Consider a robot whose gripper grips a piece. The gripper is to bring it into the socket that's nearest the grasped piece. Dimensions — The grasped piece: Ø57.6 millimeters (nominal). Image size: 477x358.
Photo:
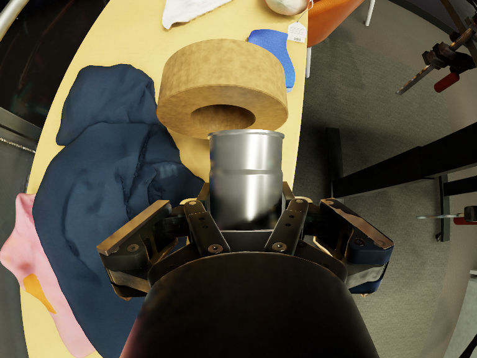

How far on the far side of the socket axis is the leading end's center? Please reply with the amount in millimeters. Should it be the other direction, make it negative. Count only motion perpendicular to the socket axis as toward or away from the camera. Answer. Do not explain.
-23.1
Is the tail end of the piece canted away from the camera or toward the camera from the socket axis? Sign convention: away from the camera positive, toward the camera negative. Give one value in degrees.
12
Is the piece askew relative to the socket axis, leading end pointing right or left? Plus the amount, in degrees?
0°
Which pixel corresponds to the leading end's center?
x=245, y=135
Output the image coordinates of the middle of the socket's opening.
x=222, y=119
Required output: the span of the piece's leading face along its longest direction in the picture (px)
77 px
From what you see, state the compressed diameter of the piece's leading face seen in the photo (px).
11 px
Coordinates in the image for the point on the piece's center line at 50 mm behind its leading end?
x=245, y=202
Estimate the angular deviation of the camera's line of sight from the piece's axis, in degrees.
82°
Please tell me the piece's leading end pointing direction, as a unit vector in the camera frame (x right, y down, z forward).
[0.00, -1.00, -0.05]
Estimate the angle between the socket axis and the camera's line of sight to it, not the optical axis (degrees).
66°
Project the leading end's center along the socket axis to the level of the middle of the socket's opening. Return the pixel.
x=245, y=108
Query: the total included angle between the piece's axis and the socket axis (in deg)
12°
